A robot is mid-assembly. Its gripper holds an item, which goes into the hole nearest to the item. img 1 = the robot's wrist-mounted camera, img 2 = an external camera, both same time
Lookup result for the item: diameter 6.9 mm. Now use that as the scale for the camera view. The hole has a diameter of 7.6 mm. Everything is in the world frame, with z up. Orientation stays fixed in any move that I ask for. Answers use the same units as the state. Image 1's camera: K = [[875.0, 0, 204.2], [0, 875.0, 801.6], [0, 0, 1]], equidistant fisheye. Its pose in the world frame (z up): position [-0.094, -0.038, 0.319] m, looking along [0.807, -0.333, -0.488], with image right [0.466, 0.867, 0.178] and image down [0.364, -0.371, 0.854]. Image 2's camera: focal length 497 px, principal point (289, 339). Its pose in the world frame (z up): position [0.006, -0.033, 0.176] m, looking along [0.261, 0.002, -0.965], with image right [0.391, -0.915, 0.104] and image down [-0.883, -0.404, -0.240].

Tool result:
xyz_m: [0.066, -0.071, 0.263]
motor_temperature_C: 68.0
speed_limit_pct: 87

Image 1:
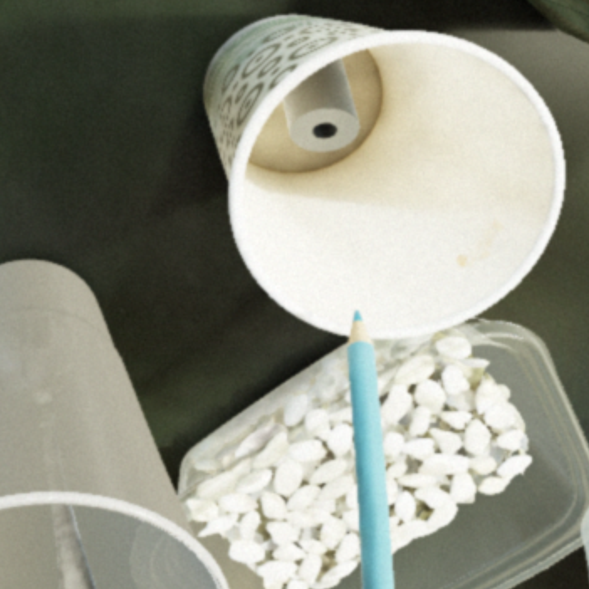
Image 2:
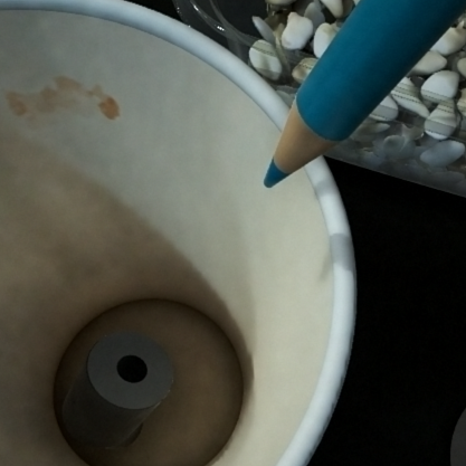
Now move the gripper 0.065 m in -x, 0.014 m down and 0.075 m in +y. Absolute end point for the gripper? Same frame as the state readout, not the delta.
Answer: [0.001, 0.004, 0.249]
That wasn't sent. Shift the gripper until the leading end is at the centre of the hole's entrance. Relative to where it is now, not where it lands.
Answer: [-0.022, 0.022, -0.068]
